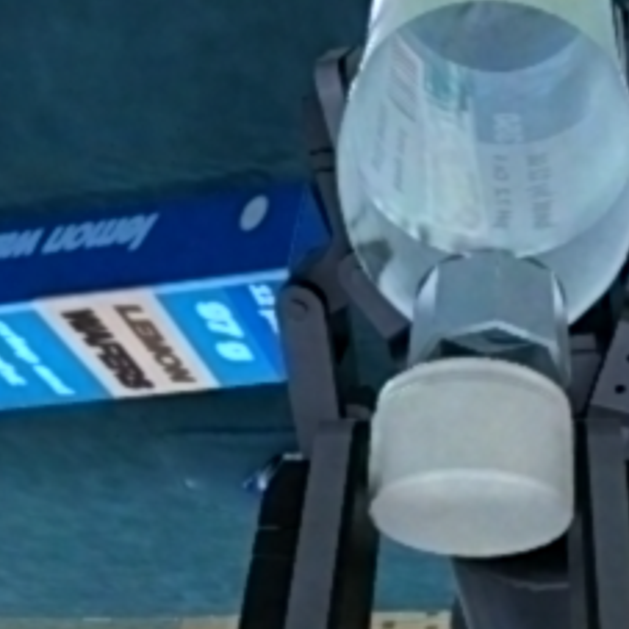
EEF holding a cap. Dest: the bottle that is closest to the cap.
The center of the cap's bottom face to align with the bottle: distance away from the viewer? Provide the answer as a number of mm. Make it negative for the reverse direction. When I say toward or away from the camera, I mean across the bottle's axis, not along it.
-3.6

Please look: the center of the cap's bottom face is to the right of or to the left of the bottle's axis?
Left

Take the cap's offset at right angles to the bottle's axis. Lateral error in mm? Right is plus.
-2.4 mm

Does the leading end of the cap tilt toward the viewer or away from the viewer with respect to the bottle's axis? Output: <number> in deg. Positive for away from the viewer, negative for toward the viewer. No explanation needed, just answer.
-7

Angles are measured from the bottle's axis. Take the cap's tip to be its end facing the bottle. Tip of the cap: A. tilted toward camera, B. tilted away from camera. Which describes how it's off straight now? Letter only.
A
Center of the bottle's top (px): (490, 378)
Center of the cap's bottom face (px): (474, 411)
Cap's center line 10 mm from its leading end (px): (472, 467)
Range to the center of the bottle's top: 12.5 cm
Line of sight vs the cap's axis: 59°
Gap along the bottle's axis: 3.8 mm
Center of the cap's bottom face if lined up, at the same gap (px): (490, 397)
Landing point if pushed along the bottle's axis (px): (475, 392)
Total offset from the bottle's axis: 4.3 mm
